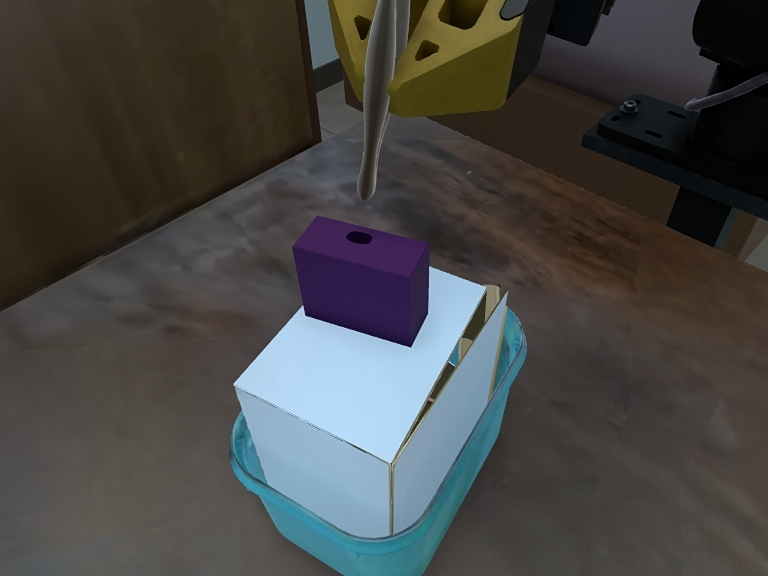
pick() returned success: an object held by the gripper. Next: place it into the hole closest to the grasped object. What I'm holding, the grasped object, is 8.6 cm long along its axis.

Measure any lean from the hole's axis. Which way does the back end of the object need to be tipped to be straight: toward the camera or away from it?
The back end needs to be tipped away from the camera.

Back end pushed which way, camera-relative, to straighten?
Away from the camera.

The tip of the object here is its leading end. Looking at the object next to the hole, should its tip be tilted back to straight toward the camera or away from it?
Its tip should be tilted back toward the camera.

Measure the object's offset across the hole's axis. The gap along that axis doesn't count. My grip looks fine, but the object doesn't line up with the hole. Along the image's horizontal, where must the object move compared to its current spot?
To the left of it.

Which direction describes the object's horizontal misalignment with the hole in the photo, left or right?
Right

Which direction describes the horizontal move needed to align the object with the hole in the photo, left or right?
Left

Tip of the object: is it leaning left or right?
Left.
